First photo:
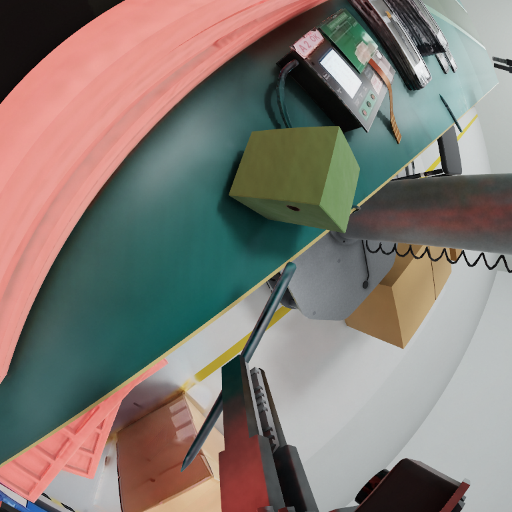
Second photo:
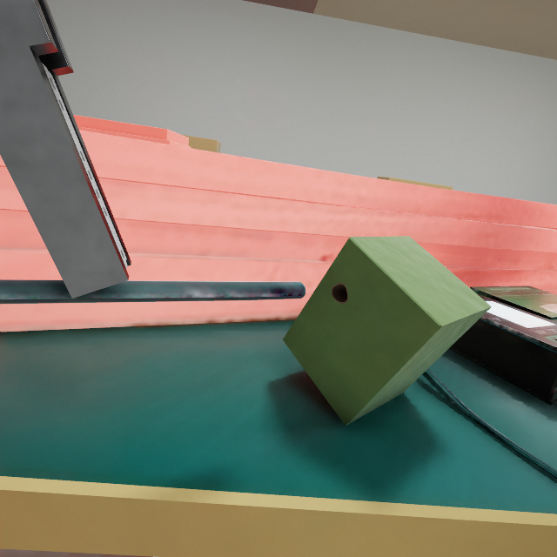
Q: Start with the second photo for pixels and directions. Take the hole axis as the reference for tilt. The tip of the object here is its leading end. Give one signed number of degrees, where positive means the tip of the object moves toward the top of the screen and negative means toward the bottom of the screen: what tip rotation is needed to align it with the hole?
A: 7
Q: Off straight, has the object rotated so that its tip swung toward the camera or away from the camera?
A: Toward the camera
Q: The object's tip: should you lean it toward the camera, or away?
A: away
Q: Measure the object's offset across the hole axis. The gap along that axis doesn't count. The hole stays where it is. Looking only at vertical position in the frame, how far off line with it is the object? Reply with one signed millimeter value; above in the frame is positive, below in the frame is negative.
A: +3.4 mm
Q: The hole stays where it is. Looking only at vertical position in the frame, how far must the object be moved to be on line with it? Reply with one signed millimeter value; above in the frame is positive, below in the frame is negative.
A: -3.4 mm
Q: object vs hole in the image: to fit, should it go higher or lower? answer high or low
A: low
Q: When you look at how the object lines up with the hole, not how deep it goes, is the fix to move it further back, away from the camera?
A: Yes
